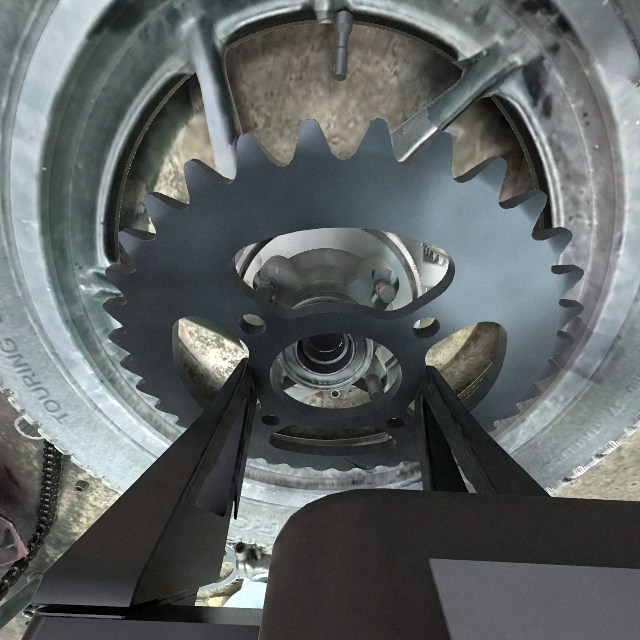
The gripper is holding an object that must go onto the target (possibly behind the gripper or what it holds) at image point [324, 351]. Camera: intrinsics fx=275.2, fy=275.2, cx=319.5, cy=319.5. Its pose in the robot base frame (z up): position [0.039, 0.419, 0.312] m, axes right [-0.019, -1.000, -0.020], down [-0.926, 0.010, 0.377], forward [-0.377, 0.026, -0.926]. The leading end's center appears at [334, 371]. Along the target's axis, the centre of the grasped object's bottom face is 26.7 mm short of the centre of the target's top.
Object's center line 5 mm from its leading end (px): [335, 380]
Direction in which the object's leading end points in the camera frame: [0.02, -0.62, 0.78]
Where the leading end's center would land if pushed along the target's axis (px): [333, 345]
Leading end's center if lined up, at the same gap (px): [324, 378]

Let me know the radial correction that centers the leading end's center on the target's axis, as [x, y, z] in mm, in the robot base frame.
[-3.7, 5.0, 0.0]

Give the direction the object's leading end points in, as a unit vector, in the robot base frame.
[0.28, -0.01, -0.96]

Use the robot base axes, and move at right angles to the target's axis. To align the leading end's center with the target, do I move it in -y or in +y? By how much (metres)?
0.005 m +y

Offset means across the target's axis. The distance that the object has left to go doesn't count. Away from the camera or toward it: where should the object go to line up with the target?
Away from it

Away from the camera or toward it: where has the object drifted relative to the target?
Toward it

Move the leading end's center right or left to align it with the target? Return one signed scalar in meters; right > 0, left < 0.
-0.005

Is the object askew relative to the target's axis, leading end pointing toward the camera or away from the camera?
Toward

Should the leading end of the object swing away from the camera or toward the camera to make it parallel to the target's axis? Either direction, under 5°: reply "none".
Away

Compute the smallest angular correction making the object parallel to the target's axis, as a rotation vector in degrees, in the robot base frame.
[1, 16, 0]
